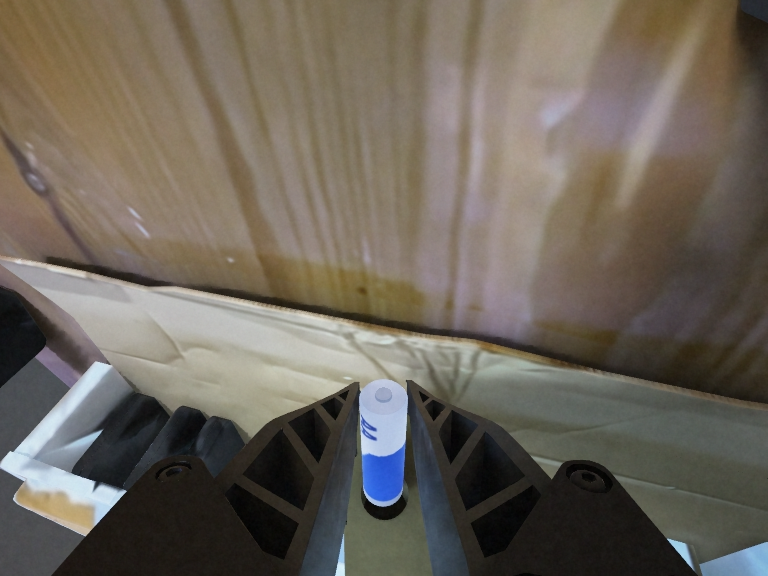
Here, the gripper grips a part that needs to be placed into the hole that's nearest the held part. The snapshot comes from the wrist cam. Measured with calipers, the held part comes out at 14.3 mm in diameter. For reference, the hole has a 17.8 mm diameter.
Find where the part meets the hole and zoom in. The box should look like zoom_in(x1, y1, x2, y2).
zoom_in(270, 370, 460, 560)
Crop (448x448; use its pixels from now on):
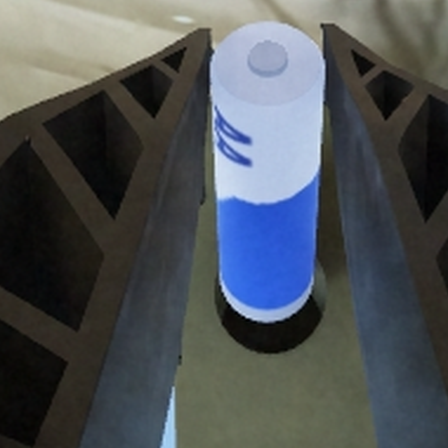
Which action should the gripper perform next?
Tilt the part's tail end 11.0° to the near side, pivoting on its leading end. Then slide it straight in.
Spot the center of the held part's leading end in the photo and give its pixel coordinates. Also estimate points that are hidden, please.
[266, 277]
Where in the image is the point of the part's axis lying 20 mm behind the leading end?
[267, 200]
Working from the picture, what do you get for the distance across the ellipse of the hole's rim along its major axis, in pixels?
122
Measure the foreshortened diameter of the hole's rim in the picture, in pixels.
112
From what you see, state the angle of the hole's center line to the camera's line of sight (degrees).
17.5
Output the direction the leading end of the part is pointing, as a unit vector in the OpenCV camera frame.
[0.00, 0.84, 0.55]
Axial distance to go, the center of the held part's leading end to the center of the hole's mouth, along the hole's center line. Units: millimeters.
5.5 mm
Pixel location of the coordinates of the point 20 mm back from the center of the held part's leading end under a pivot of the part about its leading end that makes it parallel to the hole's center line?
[264, 227]
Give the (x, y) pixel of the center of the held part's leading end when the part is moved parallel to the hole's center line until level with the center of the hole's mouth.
[267, 289]
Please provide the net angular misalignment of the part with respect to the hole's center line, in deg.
11.1
